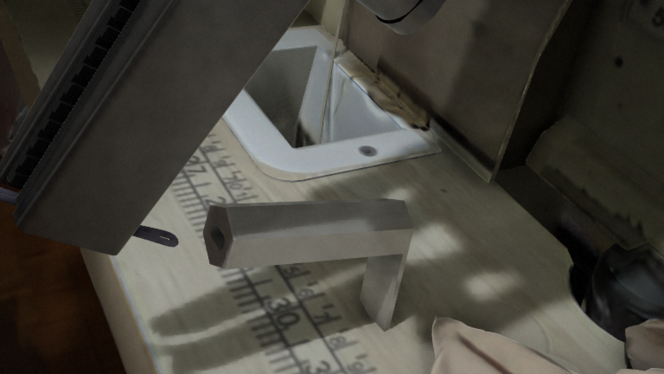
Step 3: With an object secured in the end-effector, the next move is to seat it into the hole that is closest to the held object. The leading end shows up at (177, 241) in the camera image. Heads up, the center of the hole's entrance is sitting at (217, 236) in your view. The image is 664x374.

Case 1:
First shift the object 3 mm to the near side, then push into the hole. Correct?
Not yet. Tilt the object's back end 15° toward the bottom of the picture and 14° to the far side, pivoting on its leading end. Then make that move, and slide it straight in.
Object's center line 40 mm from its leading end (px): (4, 195)
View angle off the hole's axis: 64°
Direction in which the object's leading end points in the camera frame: [0.65, 0.26, 0.71]
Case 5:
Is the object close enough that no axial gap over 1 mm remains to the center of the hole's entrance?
No
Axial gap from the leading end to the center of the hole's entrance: 8 mm
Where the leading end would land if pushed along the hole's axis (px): (212, 239)
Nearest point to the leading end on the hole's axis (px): (182, 238)
